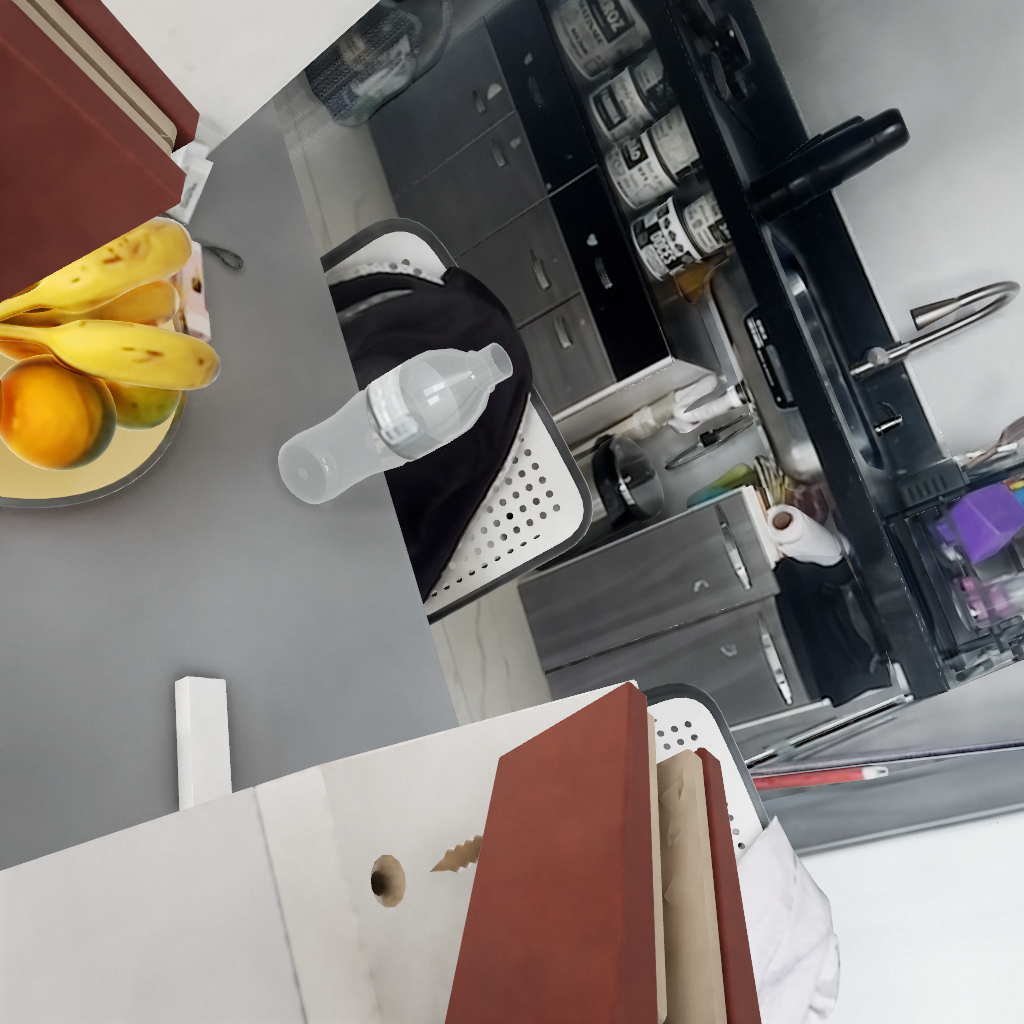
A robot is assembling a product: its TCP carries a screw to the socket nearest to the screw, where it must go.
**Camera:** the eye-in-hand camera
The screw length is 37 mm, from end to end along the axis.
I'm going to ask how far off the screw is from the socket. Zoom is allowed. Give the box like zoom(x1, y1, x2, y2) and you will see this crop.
zoom(290, 780, 470, 960)
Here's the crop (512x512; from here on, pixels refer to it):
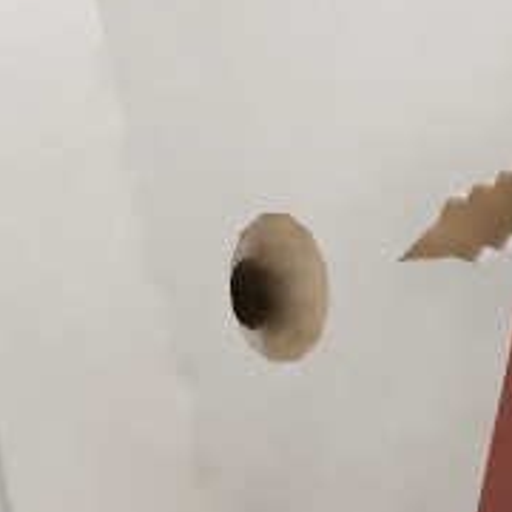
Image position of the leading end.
(397, 261)
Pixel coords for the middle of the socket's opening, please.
(280, 286)
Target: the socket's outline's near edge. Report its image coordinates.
(237, 296)
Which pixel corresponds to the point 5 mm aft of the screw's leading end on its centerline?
(468, 226)
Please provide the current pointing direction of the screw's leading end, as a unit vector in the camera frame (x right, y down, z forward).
[-0.76, 0.51, 0.40]
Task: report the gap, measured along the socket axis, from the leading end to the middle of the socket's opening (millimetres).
11
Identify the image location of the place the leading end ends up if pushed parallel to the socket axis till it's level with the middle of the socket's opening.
(246, 295)
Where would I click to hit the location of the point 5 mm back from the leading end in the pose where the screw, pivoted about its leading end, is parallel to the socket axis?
(471, 244)
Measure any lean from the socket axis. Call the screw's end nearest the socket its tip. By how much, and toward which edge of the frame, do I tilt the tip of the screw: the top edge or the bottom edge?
10° toward the top edge
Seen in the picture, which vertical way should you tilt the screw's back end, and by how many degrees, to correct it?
Down, 10°
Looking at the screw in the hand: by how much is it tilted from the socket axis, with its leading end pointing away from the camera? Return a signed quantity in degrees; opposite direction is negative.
-2
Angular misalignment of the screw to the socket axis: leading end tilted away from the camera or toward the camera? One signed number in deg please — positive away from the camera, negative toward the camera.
-2
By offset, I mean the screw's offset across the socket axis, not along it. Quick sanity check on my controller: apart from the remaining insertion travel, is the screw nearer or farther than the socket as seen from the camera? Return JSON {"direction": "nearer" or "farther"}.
{"direction": "nearer"}
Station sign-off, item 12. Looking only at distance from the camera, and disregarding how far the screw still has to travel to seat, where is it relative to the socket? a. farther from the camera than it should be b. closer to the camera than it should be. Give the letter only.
b
